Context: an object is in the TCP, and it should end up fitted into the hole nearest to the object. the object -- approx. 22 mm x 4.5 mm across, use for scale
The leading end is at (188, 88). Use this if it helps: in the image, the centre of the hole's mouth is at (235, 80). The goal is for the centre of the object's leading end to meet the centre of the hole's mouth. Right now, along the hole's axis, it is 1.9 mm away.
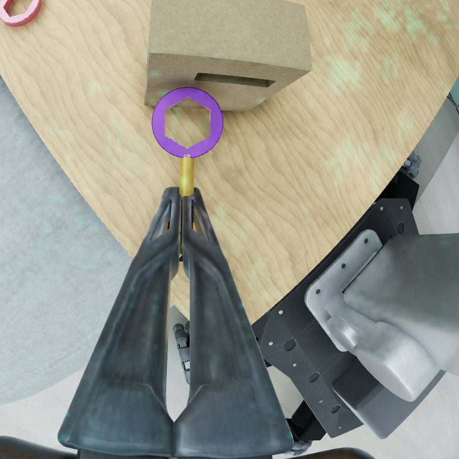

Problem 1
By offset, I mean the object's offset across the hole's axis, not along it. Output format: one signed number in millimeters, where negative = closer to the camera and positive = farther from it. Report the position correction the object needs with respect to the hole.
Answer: -2.6

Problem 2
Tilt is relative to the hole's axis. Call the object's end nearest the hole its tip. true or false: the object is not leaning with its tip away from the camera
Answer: true

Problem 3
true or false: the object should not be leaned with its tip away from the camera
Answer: false

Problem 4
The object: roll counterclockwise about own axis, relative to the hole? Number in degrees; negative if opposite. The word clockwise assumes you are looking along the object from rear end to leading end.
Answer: 10

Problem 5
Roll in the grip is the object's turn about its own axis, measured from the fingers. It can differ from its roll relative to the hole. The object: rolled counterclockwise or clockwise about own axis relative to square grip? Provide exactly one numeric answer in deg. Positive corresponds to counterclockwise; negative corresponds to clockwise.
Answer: 1

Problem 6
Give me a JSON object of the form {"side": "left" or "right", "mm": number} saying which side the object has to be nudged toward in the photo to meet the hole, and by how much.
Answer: {"side": "right", "mm": 14.5}

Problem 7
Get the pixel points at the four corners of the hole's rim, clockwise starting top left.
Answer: (197, 72), (276, 80), (267, 87), (193, 80)

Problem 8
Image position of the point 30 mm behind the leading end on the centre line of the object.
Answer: (186, 183)

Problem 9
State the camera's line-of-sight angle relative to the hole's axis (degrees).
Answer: 71 degrees

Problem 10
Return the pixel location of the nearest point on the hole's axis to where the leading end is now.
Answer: (235, 86)

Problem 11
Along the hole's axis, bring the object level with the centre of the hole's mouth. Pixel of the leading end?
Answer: (188, 82)

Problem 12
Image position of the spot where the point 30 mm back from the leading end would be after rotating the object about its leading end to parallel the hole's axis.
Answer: (186, 184)
